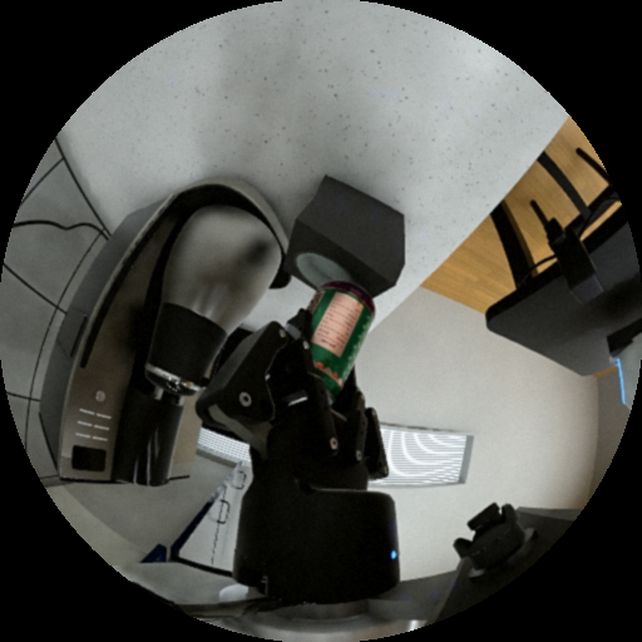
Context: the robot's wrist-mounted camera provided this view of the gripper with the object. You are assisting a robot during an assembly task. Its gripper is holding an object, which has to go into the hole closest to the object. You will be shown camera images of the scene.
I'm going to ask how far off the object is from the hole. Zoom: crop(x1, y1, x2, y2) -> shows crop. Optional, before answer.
crop(250, 210, 440, 400)
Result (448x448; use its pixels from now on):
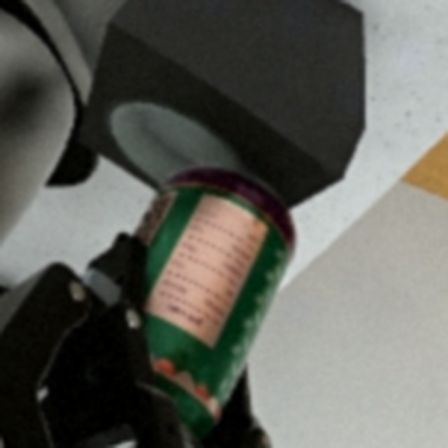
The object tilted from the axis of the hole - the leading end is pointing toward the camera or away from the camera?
away
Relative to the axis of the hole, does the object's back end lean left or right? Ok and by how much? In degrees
right, 1°
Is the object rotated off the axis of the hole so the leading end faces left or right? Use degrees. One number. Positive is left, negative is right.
1
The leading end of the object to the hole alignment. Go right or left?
left
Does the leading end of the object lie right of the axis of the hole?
yes
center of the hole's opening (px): (174, 156)
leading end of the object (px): (230, 212)
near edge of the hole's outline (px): (190, 119)
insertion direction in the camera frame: [0.49, -0.82, 0.29]
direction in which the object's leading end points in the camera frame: [0.42, -0.75, 0.51]
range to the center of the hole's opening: 21.4 cm
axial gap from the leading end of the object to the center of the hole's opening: 10 mm
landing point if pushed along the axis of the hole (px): (242, 192)
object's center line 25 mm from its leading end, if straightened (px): (201, 264)
